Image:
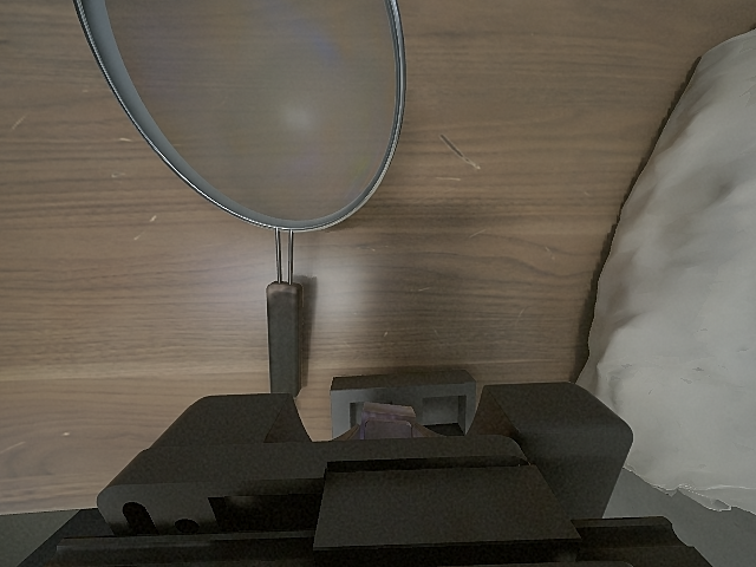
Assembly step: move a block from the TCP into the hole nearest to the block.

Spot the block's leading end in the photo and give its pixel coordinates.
(386, 430)
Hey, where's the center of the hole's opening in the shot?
(372, 422)
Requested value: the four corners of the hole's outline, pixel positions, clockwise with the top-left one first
(349, 402), (395, 399), (395, 441), (350, 444)
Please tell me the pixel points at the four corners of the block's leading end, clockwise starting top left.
(364, 401), (412, 406), (408, 461), (359, 455)
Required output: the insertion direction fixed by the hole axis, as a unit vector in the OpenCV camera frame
[-0.07, -0.11, 0.99]
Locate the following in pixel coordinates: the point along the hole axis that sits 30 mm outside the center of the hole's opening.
(375, 457)
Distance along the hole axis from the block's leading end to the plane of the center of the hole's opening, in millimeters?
20 mm
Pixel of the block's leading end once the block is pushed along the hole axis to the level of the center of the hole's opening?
(383, 410)
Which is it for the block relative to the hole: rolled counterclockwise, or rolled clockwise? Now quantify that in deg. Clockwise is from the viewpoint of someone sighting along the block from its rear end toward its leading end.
Clockwise, 7°
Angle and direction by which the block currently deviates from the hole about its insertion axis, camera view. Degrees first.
7° clockwise
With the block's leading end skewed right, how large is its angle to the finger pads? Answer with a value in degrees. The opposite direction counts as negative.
0
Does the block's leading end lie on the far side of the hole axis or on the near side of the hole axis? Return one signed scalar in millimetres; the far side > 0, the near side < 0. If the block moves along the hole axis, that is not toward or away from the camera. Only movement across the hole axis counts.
-8
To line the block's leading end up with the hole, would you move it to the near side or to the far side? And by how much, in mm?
Far side, 8 mm
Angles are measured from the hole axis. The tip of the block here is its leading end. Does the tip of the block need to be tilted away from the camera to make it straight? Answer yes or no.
no
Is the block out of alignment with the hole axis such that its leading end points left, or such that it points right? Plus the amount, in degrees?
Right, 3°
